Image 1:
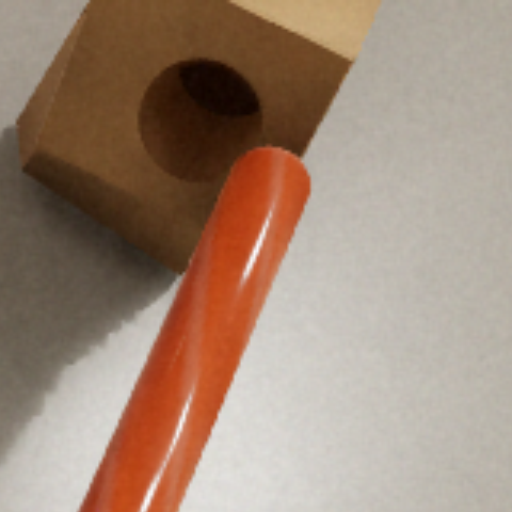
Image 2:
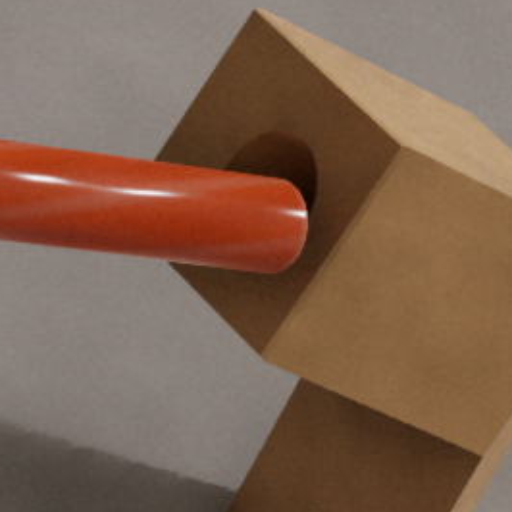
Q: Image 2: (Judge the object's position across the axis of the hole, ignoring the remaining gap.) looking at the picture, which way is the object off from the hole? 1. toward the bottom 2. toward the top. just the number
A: 1

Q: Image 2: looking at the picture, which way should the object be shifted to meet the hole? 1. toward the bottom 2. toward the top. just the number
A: 2

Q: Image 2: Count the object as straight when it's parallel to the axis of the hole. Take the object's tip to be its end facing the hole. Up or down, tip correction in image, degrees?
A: Down 13°

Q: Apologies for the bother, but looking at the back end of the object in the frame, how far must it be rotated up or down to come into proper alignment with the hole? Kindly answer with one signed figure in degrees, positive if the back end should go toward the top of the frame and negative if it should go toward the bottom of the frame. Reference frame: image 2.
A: +13°

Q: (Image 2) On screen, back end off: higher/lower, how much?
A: Lower, 13°

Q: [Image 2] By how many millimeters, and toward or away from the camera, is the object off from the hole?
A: 9 mm toward the camera.

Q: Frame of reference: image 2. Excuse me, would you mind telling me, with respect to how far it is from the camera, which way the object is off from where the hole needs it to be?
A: Too near the camera
